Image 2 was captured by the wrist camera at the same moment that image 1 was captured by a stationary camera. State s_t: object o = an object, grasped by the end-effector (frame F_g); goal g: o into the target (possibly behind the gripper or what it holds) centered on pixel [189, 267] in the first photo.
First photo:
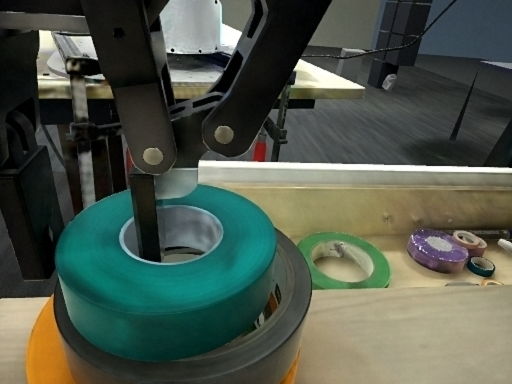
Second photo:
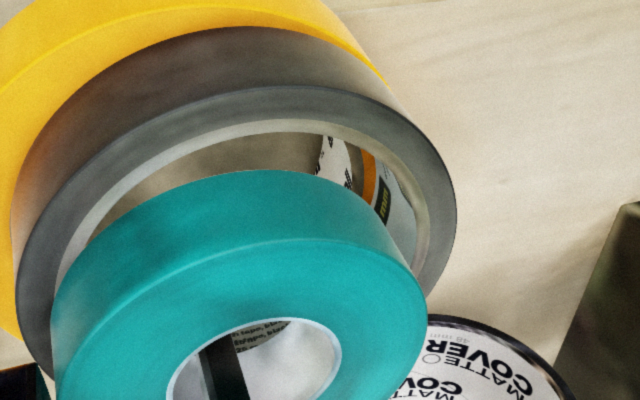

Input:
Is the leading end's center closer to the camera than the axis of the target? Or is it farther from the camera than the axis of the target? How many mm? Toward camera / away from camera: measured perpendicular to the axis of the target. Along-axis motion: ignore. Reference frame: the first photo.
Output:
Closer, 4.4 mm
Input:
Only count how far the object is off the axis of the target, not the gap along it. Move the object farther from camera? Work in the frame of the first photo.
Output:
Yes
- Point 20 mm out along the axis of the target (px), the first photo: (189, 225)
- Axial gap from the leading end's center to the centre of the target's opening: 1.2 mm
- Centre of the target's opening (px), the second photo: (254, 280)
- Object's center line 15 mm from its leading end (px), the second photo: (250, 360)
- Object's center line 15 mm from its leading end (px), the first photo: (173, 242)
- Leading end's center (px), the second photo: (232, 305)
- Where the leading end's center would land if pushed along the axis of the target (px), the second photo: (231, 301)
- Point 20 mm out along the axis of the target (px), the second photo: (283, 353)
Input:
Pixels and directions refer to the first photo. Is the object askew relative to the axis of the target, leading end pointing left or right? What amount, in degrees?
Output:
Right, 1 degree
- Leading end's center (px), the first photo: (175, 274)
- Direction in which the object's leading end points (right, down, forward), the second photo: [-0.33, -0.63, 0.71]
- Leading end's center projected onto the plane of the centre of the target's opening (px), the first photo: (175, 276)
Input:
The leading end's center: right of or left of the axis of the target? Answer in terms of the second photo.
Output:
Left
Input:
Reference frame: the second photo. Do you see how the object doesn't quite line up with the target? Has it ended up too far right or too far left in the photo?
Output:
It's ended up too far left.
